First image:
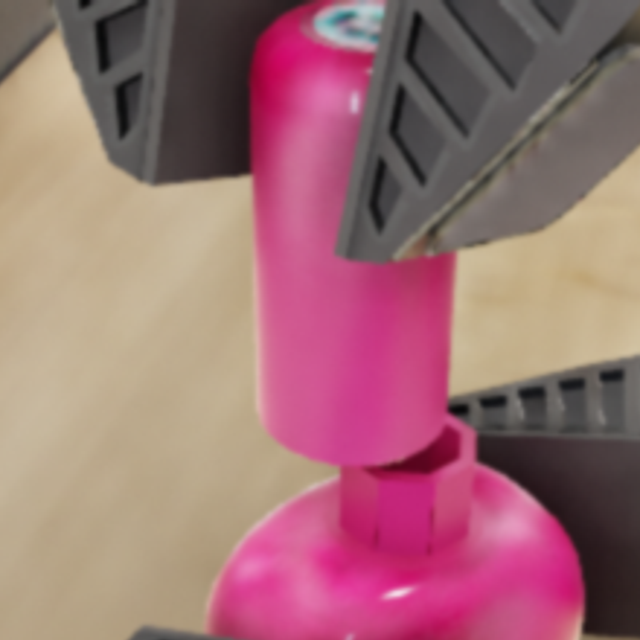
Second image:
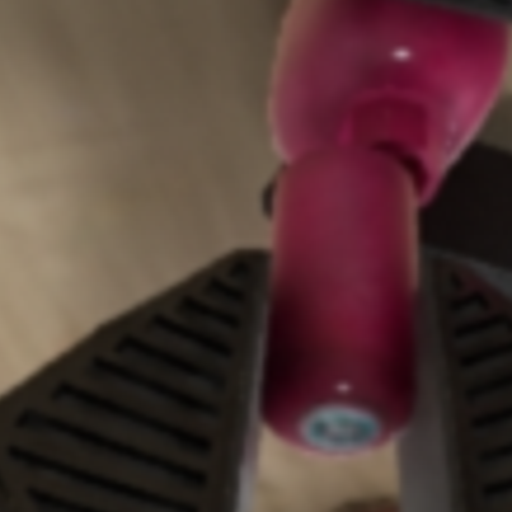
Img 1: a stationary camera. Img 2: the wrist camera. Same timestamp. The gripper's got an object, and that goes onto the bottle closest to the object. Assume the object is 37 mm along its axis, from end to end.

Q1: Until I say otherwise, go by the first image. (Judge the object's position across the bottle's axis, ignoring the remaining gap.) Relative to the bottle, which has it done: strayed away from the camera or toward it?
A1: away
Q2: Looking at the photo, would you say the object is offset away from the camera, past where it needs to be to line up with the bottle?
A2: Yes
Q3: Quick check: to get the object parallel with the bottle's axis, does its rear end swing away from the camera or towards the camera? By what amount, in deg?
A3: 1° away
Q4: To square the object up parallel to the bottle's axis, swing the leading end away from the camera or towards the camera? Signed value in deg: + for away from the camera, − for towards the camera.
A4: -1
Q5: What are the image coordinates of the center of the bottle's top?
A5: (409, 441)
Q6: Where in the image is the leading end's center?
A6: (352, 413)
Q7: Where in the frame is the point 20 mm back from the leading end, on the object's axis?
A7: (356, 219)
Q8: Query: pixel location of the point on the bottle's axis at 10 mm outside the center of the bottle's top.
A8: (414, 350)
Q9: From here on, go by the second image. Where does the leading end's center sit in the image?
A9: (344, 192)
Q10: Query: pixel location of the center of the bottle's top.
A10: (389, 179)
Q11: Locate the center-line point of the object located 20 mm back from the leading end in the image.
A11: (340, 312)
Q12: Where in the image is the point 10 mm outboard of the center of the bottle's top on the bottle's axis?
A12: (389, 235)
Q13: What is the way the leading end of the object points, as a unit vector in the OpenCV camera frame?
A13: [0.10, -0.56, 0.82]
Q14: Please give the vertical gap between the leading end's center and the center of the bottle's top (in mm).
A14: 1.6
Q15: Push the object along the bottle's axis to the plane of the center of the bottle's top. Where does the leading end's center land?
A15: (345, 183)
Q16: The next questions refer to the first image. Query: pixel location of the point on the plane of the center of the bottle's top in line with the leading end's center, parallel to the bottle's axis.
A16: (352, 428)
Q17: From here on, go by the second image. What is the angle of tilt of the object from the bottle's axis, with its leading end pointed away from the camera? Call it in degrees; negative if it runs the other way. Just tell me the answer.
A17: -1
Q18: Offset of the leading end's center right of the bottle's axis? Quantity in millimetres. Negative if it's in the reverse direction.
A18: -5.8
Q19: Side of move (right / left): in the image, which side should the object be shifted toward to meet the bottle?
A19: Right
